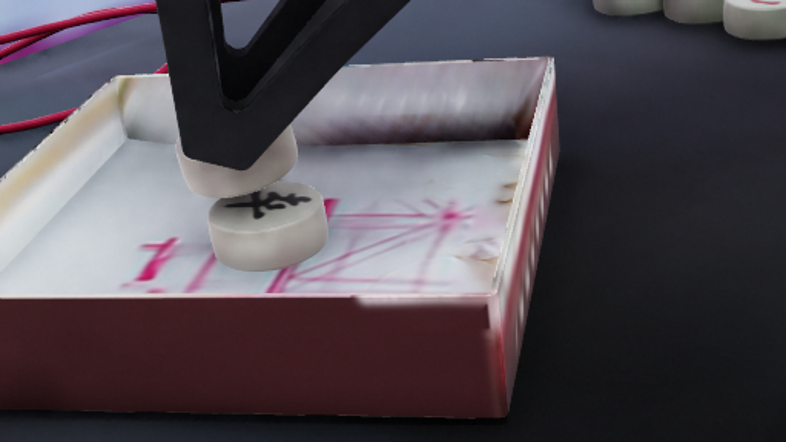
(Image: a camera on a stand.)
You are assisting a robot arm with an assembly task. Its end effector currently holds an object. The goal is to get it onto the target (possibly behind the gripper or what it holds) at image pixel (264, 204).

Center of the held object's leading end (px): [243, 170]
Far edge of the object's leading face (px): [239, 147]
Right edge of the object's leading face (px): [298, 154]
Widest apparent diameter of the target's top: 117 px
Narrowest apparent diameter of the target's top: 48 px
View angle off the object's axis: 65°
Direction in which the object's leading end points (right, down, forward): [0.21, 0.85, 0.49]
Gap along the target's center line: 6 mm
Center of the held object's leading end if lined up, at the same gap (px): [260, 180]
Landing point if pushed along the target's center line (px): [247, 193]

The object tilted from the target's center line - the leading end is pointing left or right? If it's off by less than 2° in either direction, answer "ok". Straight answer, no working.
Right

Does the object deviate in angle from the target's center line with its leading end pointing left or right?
Right

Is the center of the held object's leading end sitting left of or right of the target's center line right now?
Left

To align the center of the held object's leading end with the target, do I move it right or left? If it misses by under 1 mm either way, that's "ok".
Right

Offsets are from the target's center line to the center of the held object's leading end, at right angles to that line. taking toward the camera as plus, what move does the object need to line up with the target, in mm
+8 mm

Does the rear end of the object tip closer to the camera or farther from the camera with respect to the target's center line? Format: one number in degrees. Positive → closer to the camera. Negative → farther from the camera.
3
